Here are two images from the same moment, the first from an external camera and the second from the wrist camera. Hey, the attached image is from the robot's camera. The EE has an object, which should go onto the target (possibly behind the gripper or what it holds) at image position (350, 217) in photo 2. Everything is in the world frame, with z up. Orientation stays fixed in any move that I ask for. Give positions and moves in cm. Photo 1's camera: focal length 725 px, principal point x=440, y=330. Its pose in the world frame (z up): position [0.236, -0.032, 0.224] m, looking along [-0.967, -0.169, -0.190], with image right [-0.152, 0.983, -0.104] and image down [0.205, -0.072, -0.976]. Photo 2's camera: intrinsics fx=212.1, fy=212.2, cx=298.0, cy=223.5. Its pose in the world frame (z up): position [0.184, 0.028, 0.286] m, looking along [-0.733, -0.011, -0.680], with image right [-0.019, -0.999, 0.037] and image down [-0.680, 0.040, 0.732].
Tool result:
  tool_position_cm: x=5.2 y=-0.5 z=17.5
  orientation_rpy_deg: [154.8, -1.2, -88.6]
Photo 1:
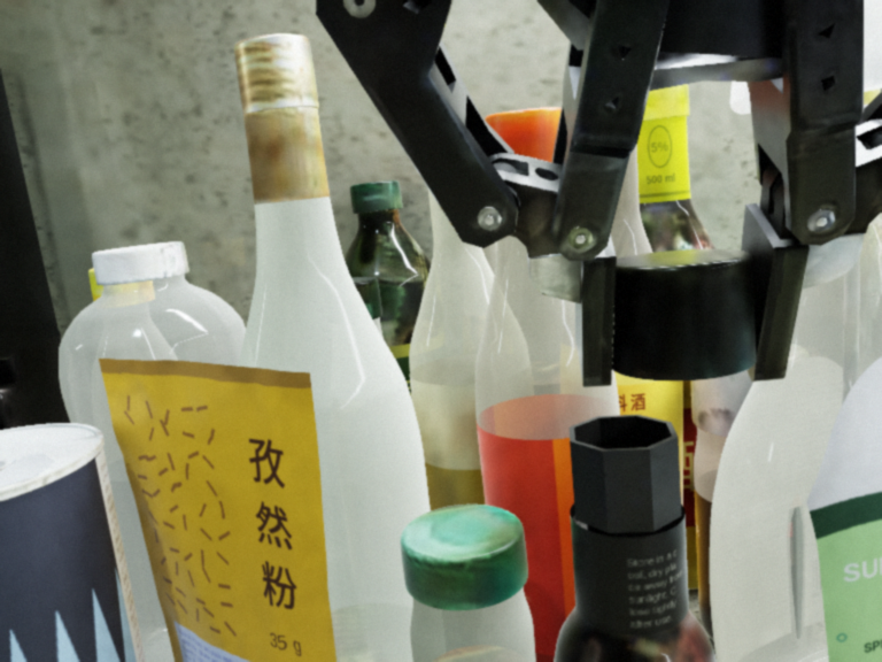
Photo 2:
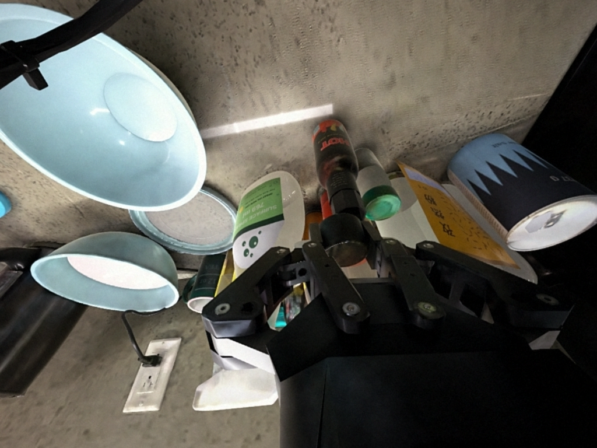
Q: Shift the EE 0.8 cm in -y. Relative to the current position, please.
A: x=0.0 y=-0.8 z=0.0
